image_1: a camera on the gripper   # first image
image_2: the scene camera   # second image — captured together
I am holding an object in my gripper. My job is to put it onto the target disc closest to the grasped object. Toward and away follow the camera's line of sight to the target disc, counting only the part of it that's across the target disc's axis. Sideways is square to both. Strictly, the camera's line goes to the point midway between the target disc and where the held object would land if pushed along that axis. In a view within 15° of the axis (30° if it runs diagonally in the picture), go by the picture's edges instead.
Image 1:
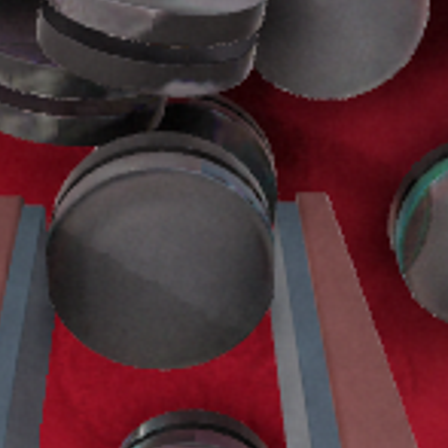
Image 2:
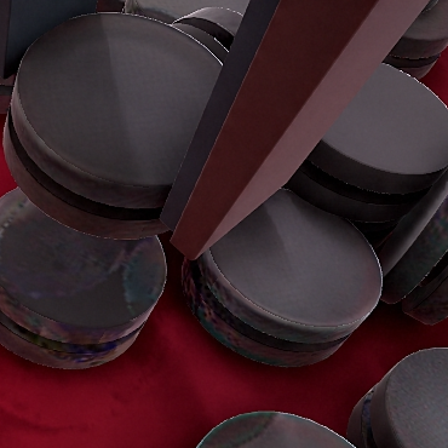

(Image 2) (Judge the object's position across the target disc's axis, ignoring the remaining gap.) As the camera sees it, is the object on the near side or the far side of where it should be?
the far side
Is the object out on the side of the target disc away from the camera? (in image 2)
Yes
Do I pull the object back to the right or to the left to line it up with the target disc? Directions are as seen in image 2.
right
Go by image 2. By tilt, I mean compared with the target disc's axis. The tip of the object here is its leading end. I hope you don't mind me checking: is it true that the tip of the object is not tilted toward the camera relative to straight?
Yes
